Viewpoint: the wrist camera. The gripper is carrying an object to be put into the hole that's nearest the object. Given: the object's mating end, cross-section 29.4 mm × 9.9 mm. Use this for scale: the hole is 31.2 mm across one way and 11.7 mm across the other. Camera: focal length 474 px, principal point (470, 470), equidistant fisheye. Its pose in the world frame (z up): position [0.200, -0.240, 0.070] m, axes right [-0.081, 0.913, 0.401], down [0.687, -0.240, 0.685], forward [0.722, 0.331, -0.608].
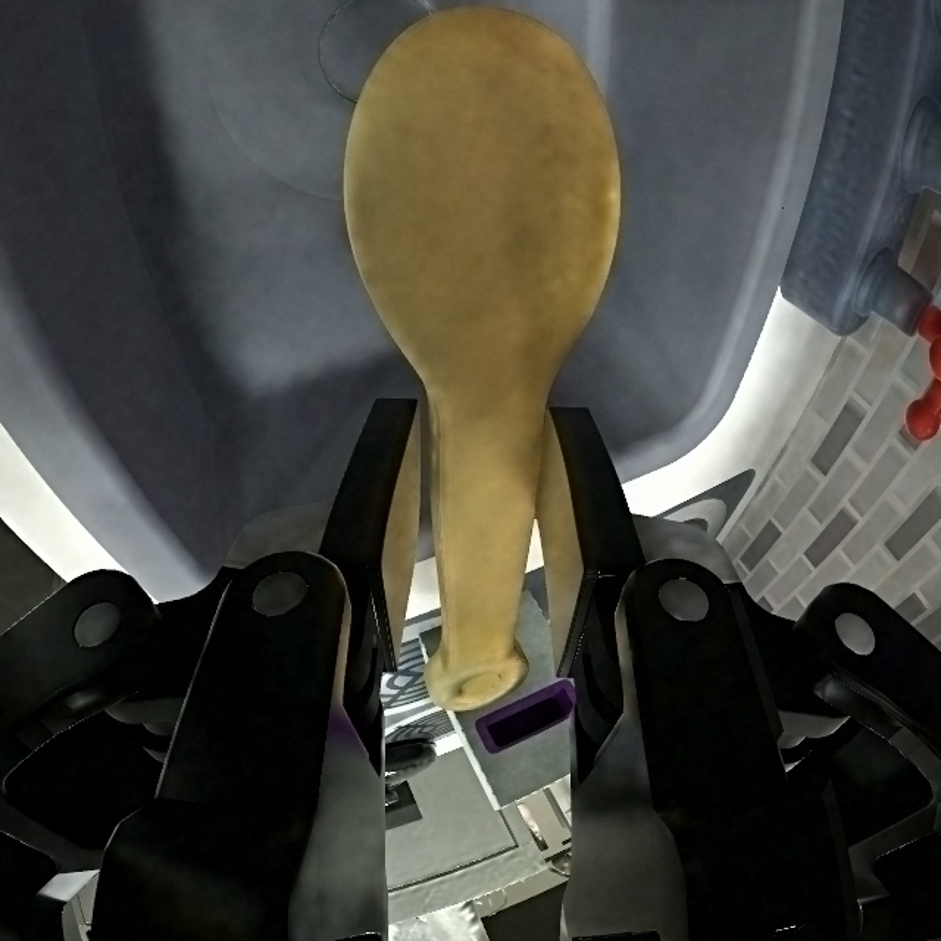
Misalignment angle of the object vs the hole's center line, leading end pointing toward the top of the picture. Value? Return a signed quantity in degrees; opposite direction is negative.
-14

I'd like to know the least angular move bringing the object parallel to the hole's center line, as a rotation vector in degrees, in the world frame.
[-1, 13, 6]

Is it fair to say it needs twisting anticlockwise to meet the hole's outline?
Yes

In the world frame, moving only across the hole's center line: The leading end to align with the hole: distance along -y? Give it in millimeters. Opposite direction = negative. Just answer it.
-17

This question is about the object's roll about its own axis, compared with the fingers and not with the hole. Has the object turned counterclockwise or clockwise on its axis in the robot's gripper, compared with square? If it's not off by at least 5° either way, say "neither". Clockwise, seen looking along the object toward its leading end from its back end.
counterclockwise

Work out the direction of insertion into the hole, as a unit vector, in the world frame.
[1.00, 0.08, 0.00]

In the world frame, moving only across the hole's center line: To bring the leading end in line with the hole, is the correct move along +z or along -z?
+z

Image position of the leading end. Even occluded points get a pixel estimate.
(475, 696)

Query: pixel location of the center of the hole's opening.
(530, 715)

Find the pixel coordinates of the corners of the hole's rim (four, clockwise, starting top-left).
(482, 719), (561, 683), (576, 710), (497, 748)

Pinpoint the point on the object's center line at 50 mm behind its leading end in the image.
(479, 593)

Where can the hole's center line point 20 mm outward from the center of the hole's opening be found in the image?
(537, 702)

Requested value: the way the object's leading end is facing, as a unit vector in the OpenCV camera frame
[-0.01, 0.83, 0.56]

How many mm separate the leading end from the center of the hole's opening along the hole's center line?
Hard to tell when looking along the axis: about 16 to 35 mm. A side view would help.

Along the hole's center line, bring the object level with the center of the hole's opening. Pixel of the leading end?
(474, 712)

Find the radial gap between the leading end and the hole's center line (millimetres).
20 mm
